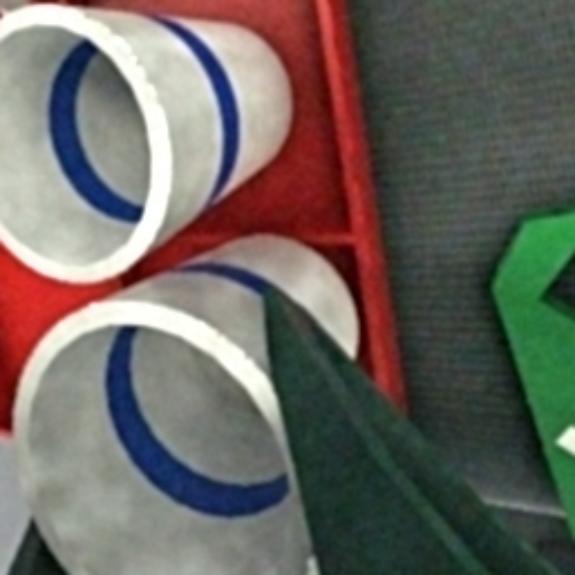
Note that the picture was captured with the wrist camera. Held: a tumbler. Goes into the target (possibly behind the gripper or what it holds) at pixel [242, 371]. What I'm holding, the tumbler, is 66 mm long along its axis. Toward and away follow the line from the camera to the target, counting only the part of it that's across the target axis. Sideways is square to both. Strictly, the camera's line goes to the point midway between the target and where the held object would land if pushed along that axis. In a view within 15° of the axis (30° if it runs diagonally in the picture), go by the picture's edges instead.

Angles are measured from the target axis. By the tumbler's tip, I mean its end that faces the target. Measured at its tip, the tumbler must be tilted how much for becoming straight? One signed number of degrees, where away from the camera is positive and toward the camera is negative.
-10°

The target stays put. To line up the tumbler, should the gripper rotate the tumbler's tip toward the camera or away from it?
Rotate the tip 10° toward the camera.

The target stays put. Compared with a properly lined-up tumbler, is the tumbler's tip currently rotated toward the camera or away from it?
The tip is rotated 10° away from the camera.

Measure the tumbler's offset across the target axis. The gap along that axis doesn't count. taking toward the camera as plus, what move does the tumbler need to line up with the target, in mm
-24 mm

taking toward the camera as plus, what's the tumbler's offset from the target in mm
+24 mm

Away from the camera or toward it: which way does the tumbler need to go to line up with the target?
away
